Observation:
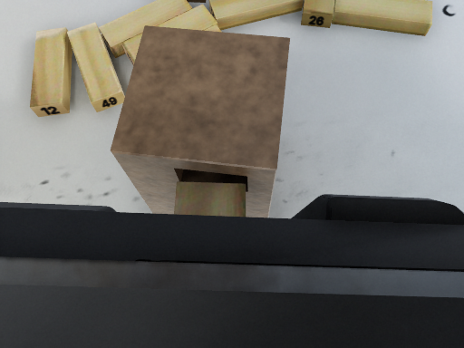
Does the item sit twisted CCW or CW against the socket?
It sits twisted 4° CW.
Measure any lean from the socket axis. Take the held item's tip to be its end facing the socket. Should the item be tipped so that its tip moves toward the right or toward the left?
Its tip should move toward the right.
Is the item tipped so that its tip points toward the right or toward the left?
Its tip points toward the left.
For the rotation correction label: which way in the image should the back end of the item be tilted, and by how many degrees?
Left, 7°
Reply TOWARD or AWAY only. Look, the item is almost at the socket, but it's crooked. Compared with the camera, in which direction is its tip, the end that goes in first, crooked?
AWAY
